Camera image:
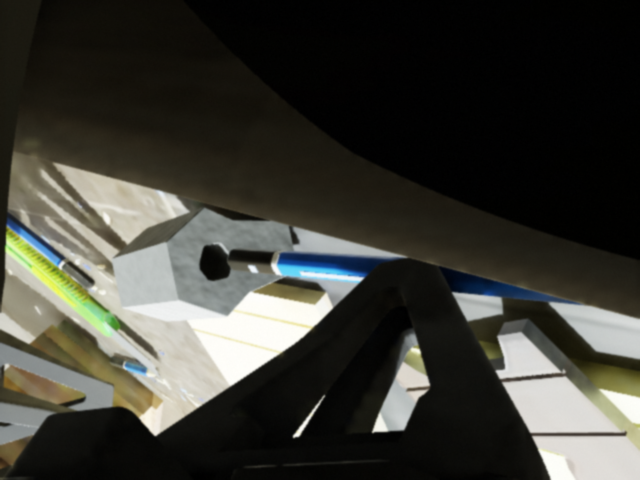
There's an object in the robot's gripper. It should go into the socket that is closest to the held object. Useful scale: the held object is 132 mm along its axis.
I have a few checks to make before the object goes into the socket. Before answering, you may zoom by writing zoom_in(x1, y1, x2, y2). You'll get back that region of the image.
zoom_in(170, 200, 290, 320)
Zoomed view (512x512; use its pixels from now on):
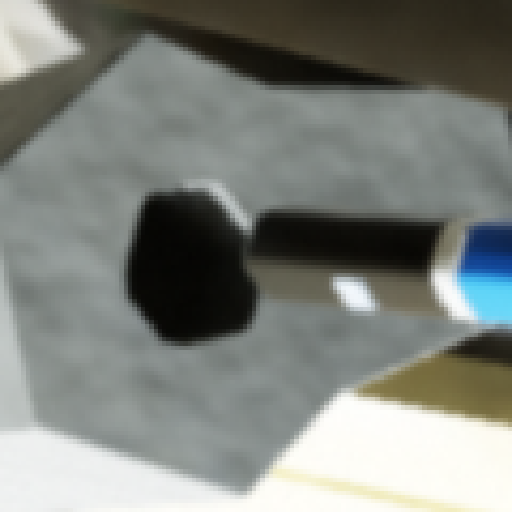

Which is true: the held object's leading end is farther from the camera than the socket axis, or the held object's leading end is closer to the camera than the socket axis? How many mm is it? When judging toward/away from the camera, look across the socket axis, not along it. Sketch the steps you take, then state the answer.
Leading end at (271, 251), socket at (196, 264)
Gap along the axis ≈ 9.2 mm
Pushed straight in, it lands at (214, 263)
Its miss has a component of 17.6 px farther from the camera
Scale that way ≈ 10.72 px/mm
Offset = 17.6 / 10.72 = 1.6 mm
Answer: farther, 1.6 mm

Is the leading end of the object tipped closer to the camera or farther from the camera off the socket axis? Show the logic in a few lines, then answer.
Leading end at (271, 251)
20 mm back along its center line: (442, 264)
If it were straight, that would be at (412, 221)
The difference has a component of 24.3 px farther from the camera
At about 11.17 px/mm, that's 24.3 / 11.17 = 2.2 mm
Its tail end leans asin(2.2 / 20) = 6° that way, so its leading end points closer to the camera
Answer: closer

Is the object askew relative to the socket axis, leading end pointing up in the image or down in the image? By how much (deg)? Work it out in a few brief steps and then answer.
Leading end at (271, 251)
20 mm back along its center line: (442, 264)
If it were straight, that would be at (412, 221)
The difference has a component of 49.1 px down in the image
At about 13.56 px/mm, that's 49.1 / 13.56 = 3.6 mm
Its tail end leans asin(3.6 / 20) = 10° that way, so its leading end points up in the image
Answer: up, 10°
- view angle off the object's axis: 39°
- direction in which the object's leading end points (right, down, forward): [-0.73, -0.03, 0.68]
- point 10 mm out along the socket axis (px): (259, 251)
